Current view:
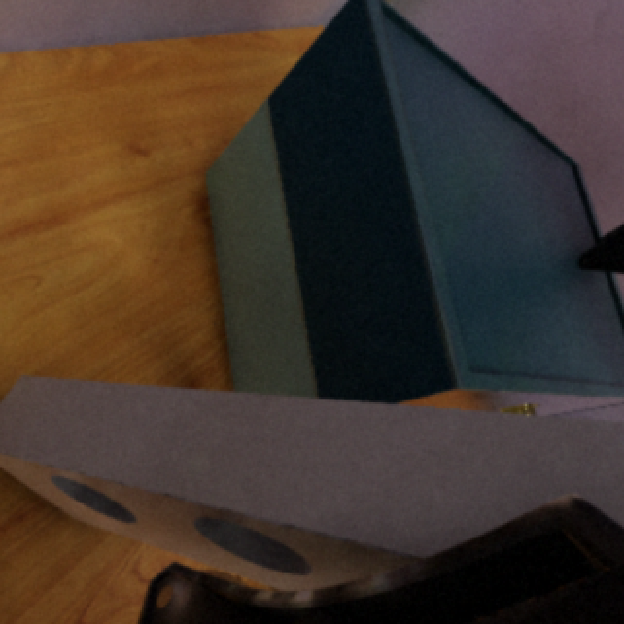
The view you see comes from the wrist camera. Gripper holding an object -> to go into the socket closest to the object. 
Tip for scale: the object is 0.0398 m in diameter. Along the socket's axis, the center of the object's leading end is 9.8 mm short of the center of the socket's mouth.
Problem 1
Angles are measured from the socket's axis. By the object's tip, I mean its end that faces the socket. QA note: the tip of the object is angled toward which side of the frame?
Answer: Right
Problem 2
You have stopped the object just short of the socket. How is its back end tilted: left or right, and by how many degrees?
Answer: Left, 8.4°
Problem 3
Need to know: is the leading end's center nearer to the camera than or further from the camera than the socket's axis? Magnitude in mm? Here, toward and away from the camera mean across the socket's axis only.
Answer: Unclear from this view: probably between 6.0 mm nearer and 6.0 mm further. A closer look or another angle would help.
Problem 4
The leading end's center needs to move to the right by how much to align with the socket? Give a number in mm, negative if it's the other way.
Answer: 0.5
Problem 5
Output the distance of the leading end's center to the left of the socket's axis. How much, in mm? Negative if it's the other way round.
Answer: 0.5
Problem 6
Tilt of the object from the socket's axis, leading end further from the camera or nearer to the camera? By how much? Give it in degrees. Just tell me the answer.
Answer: Nearer, 4.2°
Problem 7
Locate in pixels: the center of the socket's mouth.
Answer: [250, 547]
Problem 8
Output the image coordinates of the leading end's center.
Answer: [238, 578]
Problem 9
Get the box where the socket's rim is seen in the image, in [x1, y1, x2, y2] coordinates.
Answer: [193, 517, 312, 575]
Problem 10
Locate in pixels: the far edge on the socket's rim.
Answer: [246, 560]
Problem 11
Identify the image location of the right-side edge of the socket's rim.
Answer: [311, 573]
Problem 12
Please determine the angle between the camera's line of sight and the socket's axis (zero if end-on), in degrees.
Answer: 76.4°
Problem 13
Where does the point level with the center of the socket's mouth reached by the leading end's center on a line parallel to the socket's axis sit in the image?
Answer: [248, 549]
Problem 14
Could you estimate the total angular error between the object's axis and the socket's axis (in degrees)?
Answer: 9.4°
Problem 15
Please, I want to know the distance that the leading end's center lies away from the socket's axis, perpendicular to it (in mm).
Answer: 3.8 mm
